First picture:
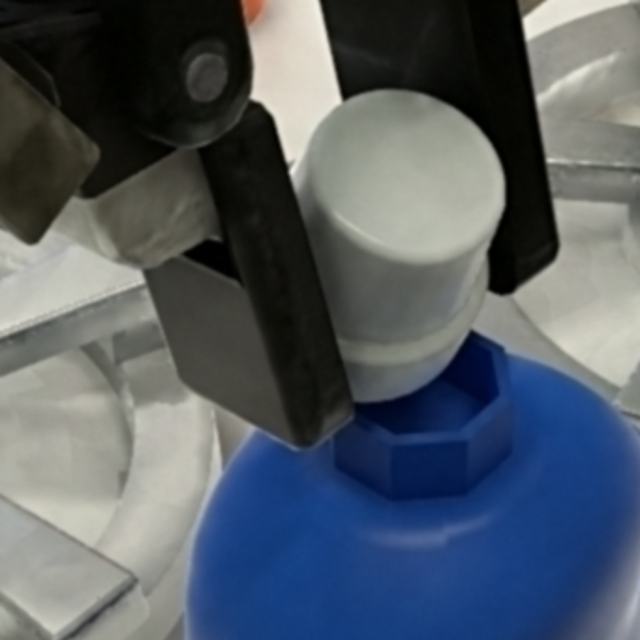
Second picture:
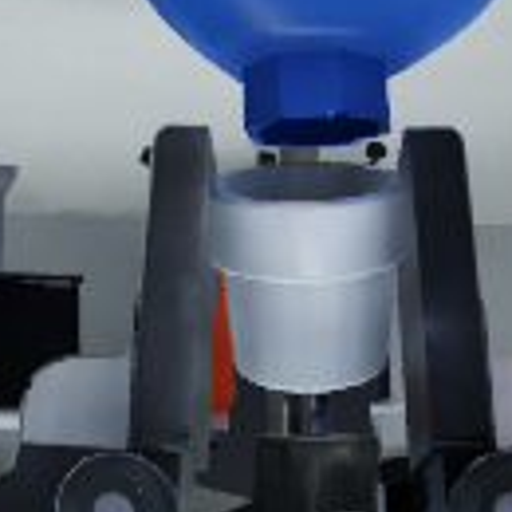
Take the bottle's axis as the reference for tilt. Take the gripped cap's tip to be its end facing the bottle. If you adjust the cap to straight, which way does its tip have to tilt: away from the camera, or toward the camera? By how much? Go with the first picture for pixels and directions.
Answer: Toward the camera, 16.9 degrees
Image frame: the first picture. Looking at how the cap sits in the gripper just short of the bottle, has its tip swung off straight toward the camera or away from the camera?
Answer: Its tip has swung 16.9° away from the camera.
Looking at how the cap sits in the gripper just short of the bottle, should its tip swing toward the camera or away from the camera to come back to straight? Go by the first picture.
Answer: Its tip should swing 16.9° toward the camera.
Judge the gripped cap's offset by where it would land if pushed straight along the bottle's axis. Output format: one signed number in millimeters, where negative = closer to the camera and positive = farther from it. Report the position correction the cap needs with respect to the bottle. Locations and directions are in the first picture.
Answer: -4
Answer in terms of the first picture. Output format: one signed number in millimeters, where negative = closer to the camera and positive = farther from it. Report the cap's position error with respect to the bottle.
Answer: 4
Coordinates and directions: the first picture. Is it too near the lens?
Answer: No
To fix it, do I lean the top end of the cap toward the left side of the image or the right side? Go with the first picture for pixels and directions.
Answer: Left side
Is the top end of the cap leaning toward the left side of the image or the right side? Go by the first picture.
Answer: Right side
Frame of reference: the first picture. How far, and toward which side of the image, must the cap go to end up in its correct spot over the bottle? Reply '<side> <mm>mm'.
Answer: right 7mm
